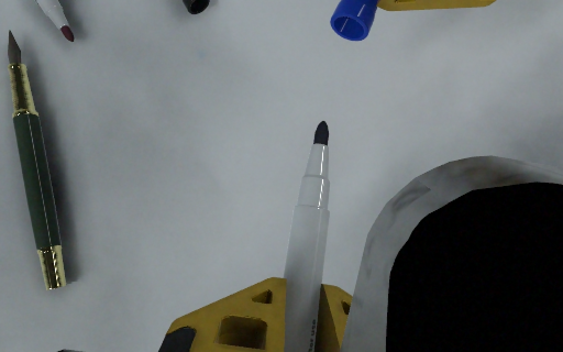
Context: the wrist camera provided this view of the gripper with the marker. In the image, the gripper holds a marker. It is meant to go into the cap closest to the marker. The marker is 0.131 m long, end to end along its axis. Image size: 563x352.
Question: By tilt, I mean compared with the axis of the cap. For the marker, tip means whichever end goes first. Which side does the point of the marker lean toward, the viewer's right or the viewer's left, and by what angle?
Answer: The viewer's left, 15°
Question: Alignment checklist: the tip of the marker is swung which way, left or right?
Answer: left
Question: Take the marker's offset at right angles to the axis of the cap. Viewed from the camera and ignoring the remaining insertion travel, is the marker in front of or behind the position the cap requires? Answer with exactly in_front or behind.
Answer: behind
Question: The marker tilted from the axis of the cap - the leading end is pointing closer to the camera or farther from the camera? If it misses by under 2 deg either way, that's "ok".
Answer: ok
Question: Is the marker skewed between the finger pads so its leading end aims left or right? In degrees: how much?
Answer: 0 deg
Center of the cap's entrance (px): (348, 28)
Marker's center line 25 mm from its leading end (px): (313, 196)
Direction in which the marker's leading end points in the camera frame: [0.15, -0.97, 0.21]
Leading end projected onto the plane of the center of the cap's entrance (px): (361, 36)
